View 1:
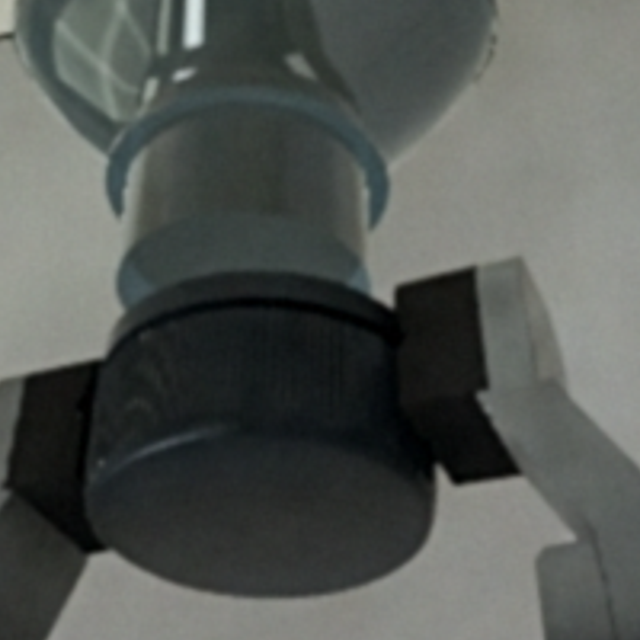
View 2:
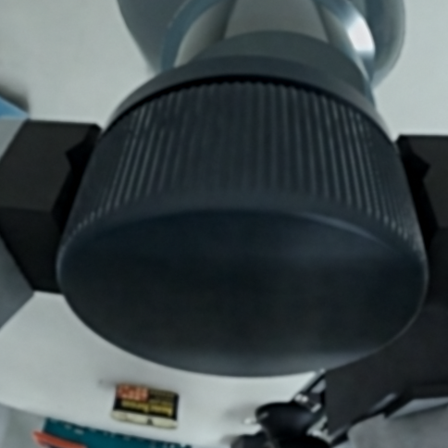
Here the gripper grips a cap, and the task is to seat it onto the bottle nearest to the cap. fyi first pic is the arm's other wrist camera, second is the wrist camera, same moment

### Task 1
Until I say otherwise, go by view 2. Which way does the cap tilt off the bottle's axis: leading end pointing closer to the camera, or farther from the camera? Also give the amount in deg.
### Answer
closer, 2°
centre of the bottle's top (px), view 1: [242, 292]
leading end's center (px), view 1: [264, 373]
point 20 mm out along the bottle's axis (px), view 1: [237, 437]
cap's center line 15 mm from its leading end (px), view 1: [260, 491]
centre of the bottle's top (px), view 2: [270, 130]
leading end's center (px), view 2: [245, 188]
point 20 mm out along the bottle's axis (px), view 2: [273, 235]
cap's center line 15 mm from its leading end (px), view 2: [241, 291]
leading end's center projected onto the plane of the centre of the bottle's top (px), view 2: [247, 130]
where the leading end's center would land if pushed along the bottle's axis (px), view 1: [266, 286]
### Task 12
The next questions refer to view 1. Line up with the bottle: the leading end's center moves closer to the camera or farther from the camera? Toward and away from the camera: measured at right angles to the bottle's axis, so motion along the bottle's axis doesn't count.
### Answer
farther
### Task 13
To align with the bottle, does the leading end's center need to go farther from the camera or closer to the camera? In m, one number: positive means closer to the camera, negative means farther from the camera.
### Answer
-0.001
